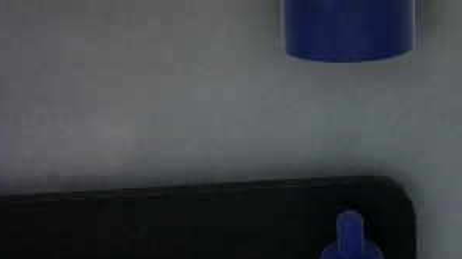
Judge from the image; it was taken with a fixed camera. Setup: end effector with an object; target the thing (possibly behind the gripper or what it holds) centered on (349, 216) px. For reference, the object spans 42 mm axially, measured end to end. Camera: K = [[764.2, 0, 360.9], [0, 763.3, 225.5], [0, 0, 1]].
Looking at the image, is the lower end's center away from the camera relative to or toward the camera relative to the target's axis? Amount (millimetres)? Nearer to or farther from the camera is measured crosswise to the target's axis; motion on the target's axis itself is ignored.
Toward, 2.4 mm

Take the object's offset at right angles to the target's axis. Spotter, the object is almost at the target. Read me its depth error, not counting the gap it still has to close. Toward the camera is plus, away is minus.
+2.4 mm

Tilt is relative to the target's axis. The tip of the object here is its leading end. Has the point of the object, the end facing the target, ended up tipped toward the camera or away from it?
Toward the camera

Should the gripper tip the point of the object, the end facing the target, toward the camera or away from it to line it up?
Away from it

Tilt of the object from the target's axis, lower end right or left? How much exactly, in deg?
Left, 1.3°

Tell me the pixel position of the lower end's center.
(349, 45)

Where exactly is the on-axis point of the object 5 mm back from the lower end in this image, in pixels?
(348, 9)

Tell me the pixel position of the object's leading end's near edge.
(351, 62)

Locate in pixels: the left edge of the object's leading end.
(283, 47)

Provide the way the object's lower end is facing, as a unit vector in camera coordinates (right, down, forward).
[0.03, 0.89, 0.46]

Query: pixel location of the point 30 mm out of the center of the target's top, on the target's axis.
(338, 44)

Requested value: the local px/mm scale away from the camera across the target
3.2

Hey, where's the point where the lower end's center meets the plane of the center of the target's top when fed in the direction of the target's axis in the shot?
(359, 223)
